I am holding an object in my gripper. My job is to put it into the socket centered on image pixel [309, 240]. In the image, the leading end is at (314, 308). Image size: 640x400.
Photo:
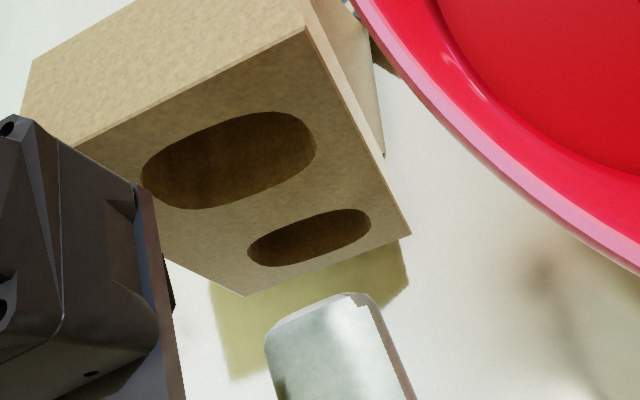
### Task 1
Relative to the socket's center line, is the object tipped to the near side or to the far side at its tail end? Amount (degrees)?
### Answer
Far side, 8 degrees

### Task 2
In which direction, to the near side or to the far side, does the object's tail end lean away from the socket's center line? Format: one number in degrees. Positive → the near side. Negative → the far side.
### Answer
-8

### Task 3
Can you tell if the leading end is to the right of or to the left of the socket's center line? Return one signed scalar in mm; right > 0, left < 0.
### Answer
-3.9

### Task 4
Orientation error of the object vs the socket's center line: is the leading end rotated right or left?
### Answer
Left

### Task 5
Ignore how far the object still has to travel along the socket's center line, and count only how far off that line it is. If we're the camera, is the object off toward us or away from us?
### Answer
away from us

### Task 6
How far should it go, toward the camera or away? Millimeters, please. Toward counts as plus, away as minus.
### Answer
+20.2 mm

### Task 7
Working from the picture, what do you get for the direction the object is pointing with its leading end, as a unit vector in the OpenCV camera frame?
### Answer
[-0.35, -0.84, 0.41]

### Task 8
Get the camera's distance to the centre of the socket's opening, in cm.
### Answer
15.7 cm

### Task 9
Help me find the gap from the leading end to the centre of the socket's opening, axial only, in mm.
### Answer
18.8 mm

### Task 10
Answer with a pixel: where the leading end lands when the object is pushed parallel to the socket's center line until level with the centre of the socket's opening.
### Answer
(304, 264)

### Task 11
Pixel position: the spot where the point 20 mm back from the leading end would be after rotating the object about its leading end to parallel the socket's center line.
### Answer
(325, 362)

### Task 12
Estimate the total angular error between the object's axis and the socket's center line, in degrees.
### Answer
11 degrees
